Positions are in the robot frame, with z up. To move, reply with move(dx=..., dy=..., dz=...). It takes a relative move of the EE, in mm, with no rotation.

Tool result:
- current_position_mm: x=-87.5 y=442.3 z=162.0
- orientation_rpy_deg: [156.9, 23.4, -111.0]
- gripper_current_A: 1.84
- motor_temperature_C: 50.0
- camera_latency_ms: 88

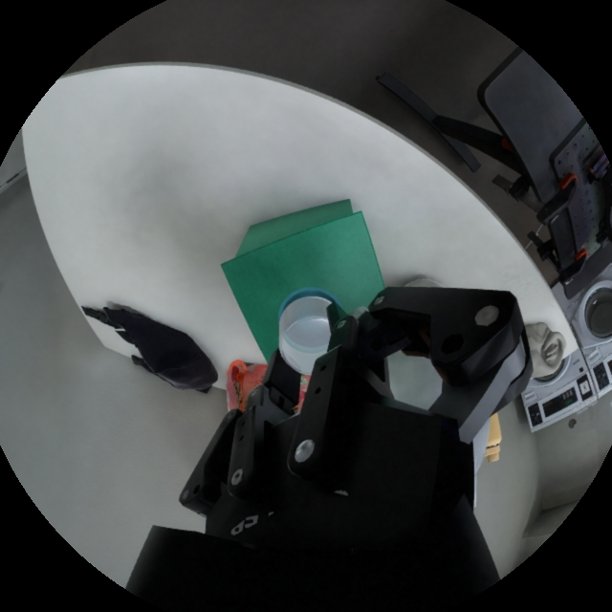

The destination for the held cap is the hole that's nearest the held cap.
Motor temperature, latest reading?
50.0 C

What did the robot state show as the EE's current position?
x=-87.5 y=442.3 z=162.0
